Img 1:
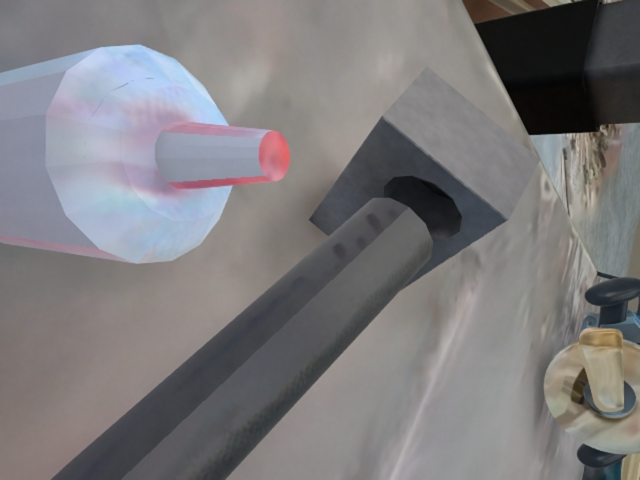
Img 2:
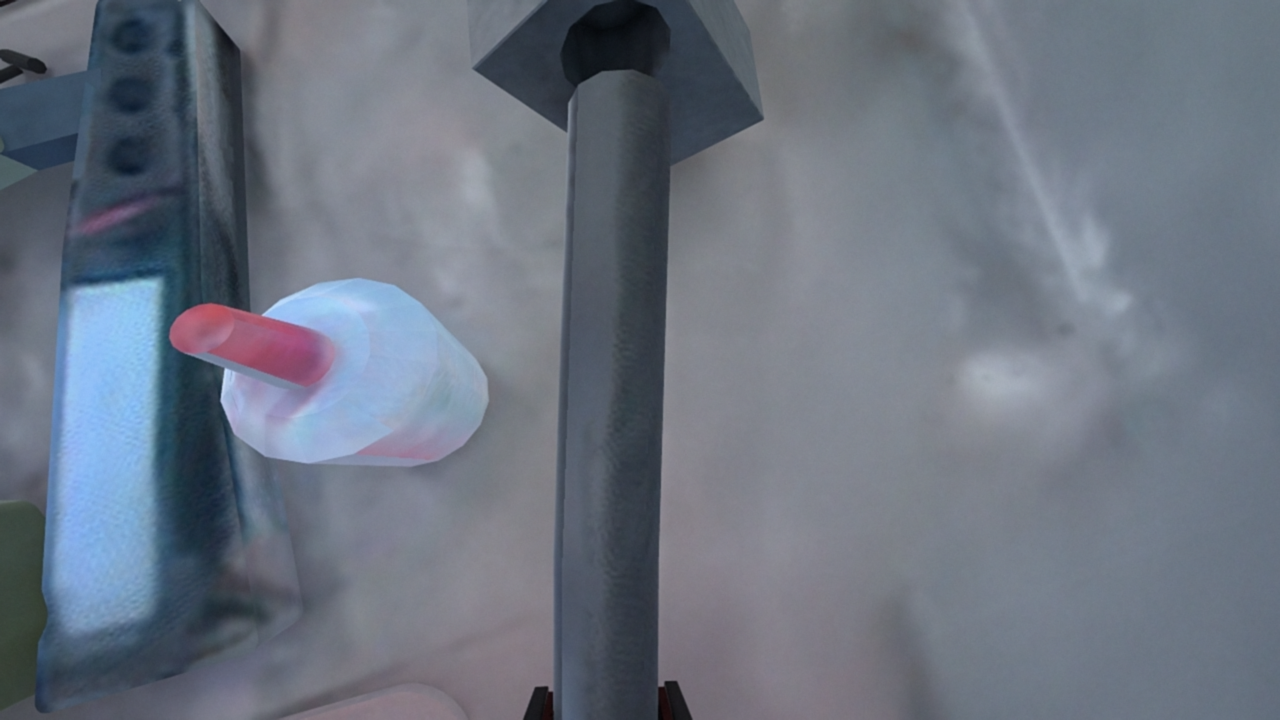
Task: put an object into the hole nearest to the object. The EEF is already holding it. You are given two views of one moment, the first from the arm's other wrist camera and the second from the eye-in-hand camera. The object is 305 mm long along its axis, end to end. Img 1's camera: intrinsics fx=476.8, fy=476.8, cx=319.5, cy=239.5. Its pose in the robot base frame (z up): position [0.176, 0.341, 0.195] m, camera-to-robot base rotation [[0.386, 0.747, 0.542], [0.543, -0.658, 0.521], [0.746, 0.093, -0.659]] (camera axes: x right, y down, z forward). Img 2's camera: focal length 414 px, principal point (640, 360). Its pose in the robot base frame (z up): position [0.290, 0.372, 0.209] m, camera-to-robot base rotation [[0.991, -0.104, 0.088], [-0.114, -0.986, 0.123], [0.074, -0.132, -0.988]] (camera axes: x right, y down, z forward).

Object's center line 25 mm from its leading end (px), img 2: (618, 177)
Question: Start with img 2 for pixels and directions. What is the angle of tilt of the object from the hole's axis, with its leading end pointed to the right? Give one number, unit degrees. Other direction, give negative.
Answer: +7.7
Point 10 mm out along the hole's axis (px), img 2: (618, 81)
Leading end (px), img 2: (620, 108)
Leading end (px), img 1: (397, 230)
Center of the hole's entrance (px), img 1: (421, 208)
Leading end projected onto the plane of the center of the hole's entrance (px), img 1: (413, 208)
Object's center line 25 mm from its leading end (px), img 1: (365, 262)
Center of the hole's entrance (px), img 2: (615, 55)
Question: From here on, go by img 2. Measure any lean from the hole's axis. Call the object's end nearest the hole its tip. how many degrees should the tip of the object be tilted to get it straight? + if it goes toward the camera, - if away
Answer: -2.6°
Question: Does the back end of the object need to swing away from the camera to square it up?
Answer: No
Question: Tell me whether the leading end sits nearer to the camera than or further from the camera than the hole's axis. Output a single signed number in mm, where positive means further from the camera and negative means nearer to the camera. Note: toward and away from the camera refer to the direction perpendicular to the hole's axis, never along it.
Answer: +4.2
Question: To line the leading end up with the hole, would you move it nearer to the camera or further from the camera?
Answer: Nearer
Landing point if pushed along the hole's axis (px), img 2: (615, 65)
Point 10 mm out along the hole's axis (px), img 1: (411, 222)
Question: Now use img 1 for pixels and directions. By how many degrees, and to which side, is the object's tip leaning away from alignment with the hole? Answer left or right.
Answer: 7.4 degrees, right
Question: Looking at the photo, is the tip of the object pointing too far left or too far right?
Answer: It's pointing too far right.
